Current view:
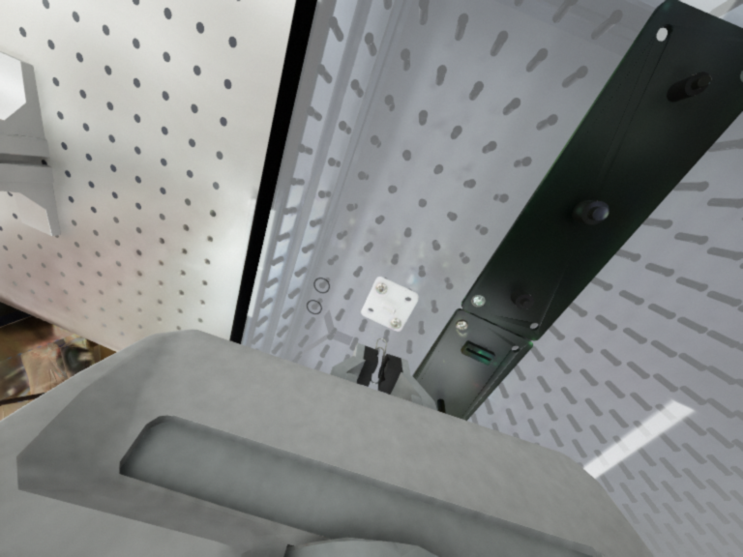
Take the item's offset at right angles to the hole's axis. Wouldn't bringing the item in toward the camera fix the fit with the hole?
Yes
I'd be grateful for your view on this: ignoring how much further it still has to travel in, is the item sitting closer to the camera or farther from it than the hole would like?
farther
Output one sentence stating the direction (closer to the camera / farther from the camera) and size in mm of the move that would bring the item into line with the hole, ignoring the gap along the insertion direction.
Move it 6.1 mm closer to the camera.
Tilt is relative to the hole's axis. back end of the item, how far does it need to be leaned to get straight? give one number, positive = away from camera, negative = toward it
-17°
